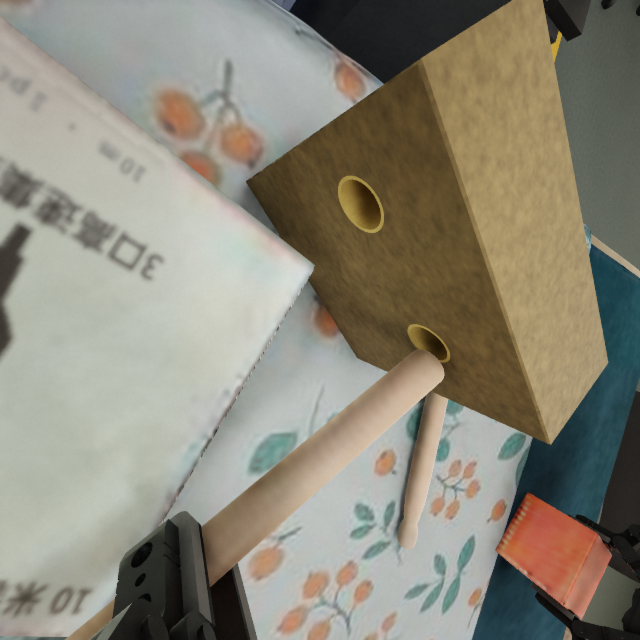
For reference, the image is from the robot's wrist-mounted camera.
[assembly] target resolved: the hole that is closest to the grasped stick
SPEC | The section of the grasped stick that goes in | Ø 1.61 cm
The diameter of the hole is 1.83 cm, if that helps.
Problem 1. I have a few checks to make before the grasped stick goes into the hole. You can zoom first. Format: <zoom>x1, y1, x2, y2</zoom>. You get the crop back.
<zoom>330, 300, 500, 470</zoom>
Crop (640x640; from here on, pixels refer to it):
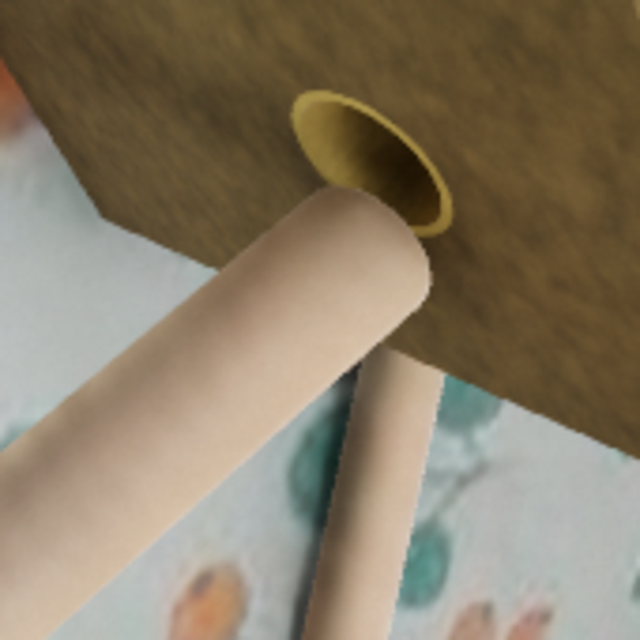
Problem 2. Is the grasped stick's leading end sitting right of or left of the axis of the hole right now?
Right
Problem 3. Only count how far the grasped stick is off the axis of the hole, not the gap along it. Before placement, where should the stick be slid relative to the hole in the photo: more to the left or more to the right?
It should be slid more to the left.
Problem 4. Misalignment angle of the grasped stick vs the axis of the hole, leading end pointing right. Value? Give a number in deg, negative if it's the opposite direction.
6
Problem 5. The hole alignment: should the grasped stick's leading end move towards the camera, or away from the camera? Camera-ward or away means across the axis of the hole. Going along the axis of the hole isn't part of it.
Towards
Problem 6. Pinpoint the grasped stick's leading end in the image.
[390, 227]
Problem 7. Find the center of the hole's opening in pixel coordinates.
[368, 164]
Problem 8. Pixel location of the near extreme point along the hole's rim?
[395, 133]
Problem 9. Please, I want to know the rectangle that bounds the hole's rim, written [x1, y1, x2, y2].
[300, 100, 441, 227]
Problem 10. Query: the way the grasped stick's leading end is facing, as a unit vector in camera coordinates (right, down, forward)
[0.78, -0.56, 0.27]
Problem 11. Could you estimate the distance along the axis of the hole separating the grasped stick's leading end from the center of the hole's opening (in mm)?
2 mm
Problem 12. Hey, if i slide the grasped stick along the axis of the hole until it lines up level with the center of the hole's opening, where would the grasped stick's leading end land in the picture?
[402, 214]
